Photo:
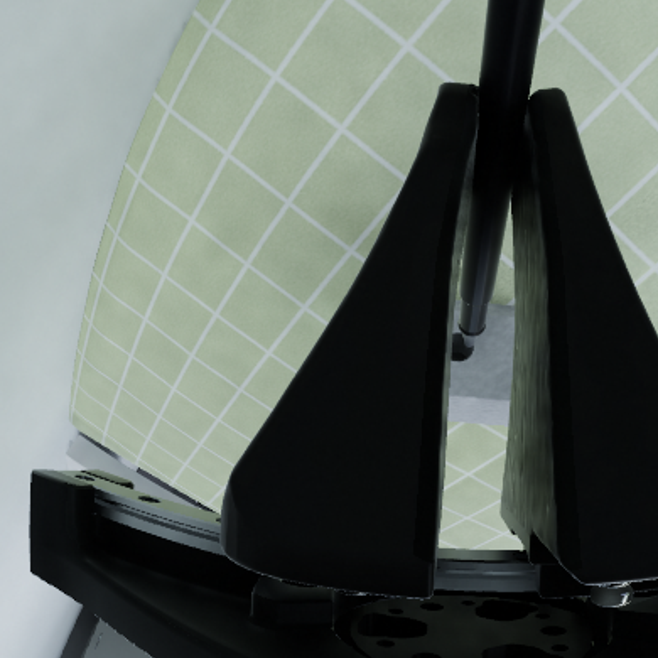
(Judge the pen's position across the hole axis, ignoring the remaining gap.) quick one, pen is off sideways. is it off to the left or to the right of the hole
to the right
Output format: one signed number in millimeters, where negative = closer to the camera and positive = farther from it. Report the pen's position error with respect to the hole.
-3
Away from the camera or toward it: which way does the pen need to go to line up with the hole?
away
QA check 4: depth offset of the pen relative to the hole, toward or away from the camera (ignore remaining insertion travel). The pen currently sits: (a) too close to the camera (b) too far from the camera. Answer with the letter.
a
